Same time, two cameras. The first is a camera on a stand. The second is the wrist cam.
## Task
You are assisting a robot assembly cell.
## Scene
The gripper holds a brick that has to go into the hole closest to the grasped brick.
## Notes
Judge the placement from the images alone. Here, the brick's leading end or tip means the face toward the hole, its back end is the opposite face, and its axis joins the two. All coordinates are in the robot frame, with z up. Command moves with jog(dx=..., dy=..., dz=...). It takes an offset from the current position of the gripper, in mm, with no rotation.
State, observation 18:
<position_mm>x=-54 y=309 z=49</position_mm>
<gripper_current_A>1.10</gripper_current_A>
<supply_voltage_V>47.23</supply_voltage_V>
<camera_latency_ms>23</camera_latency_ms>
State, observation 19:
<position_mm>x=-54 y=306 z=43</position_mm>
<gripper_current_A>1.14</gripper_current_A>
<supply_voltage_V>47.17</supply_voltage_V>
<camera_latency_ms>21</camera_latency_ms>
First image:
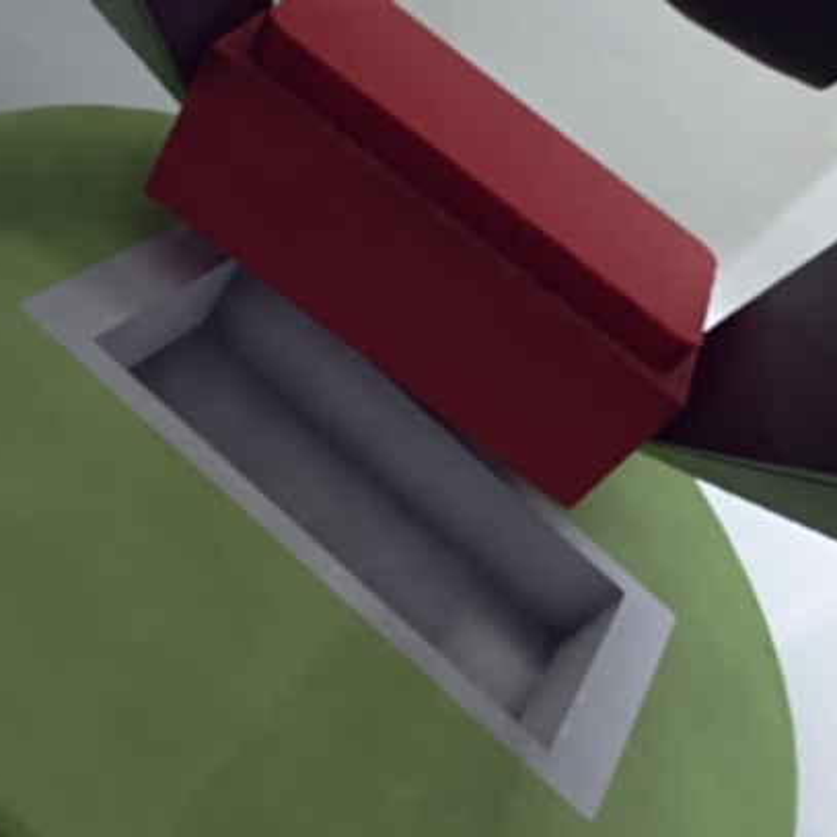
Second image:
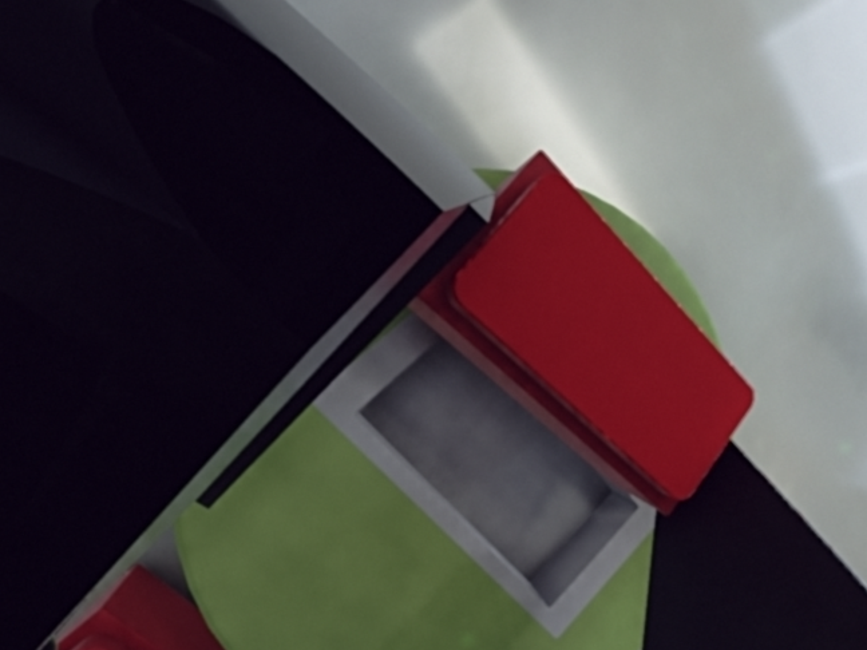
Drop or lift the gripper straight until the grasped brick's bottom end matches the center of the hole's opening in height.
jog(dx=0, dy=0, dz=-4)
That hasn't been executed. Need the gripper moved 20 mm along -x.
jog(dx=-20, dy=0, dz=0)
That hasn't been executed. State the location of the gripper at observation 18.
x=-54 y=309 z=49
